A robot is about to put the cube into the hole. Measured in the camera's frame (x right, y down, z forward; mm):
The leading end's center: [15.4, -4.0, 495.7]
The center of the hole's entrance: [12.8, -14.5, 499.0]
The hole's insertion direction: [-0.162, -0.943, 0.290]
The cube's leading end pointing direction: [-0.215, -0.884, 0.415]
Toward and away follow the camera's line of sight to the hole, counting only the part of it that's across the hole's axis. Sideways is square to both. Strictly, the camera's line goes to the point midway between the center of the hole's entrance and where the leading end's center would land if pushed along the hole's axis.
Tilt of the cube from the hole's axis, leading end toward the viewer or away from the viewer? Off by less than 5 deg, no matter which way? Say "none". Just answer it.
Away
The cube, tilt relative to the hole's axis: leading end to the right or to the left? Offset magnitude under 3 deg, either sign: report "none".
Left
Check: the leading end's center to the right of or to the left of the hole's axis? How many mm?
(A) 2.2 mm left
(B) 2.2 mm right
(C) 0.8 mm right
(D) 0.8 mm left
C
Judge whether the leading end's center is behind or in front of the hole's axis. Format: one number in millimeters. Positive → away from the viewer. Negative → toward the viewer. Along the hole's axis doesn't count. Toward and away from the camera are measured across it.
-0.1
